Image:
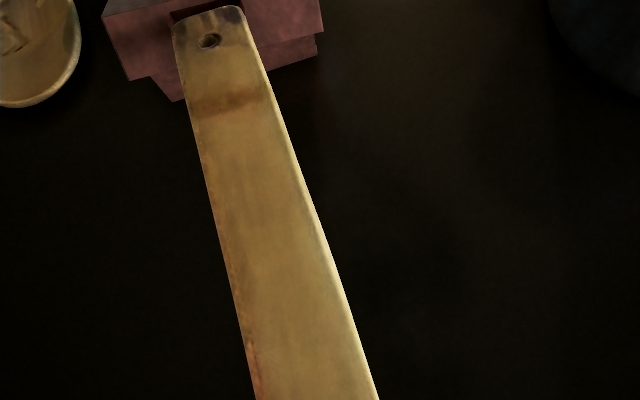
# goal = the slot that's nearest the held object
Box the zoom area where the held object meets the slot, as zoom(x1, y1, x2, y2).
zoom(80, 0, 350, 270)
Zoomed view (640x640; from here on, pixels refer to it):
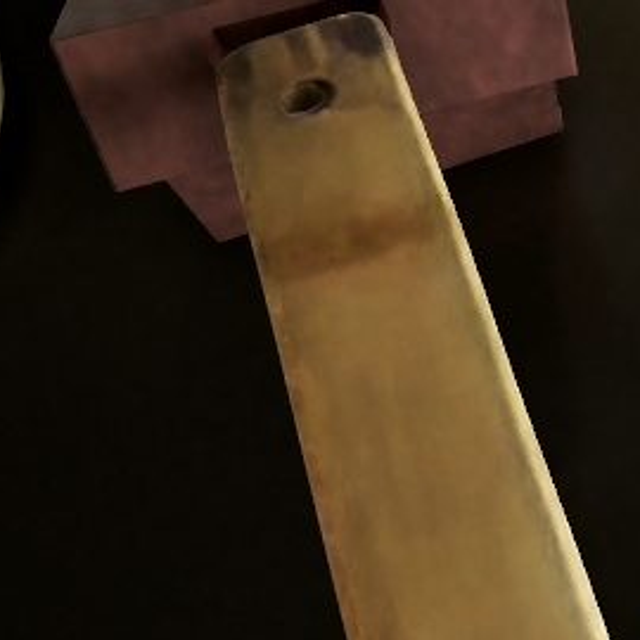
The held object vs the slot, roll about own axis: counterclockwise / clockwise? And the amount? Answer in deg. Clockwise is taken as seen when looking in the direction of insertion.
Counterclockwise, 3°
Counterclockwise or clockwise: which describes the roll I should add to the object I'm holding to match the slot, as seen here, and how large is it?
Clockwise, 3°.
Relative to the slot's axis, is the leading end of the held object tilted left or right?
Left
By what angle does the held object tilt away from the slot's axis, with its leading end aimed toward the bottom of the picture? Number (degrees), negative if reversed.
-18
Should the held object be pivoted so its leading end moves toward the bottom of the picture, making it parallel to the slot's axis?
Yes
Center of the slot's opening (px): (299, 39)
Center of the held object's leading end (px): (300, 41)
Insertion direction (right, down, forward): [-0.23, -0.56, 0.79]
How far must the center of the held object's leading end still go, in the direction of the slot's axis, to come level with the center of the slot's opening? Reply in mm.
Hard to tell when looking along the axis: probably 0 to 7 mm. A look from the side would help.
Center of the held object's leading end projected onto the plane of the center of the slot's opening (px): (299, 36)
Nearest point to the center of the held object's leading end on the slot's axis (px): (300, 44)
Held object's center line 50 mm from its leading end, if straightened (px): (322, 166)
